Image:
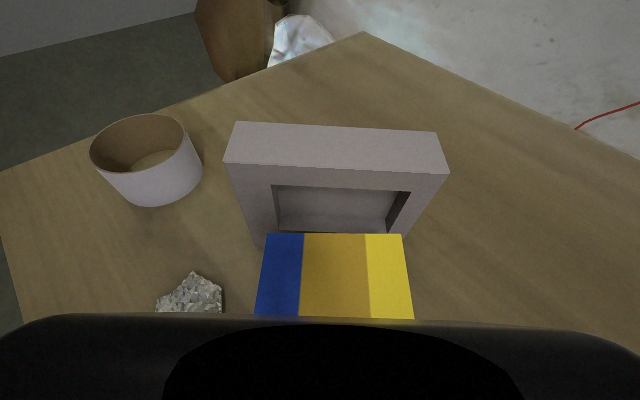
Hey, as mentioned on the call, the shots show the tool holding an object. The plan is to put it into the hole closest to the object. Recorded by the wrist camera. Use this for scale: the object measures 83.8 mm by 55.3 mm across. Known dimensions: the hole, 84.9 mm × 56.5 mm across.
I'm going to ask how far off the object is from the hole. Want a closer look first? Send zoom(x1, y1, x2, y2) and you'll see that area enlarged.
zoom(200, 110, 460, 370)
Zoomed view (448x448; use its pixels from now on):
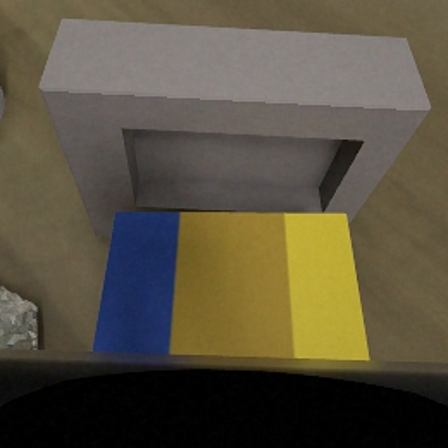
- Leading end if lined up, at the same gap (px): [236, 219]

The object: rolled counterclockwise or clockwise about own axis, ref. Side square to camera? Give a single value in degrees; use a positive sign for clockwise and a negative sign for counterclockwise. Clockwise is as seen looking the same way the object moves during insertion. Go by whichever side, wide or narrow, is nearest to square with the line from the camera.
-1

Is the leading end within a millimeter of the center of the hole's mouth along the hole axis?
No
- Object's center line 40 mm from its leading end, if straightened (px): [230, 345]

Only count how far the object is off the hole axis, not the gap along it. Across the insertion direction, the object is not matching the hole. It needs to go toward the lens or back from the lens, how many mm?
Toward the lens, 21.1 mm.
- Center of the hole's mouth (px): [235, 177]

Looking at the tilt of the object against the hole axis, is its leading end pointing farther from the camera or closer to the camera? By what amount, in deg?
Closer, 1 deg

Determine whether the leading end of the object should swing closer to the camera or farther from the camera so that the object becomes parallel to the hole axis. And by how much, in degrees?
Farther, 1 deg
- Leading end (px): [229, 242]
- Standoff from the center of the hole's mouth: 18.3 mm
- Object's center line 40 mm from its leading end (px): [229, 345]
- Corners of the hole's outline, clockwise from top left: [121, 128], [365, 140], [322, 215], [135, 206]
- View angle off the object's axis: 68 deg

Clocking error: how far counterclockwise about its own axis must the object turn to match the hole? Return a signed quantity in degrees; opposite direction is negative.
-6

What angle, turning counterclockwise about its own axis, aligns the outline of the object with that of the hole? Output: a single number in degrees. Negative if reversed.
-6
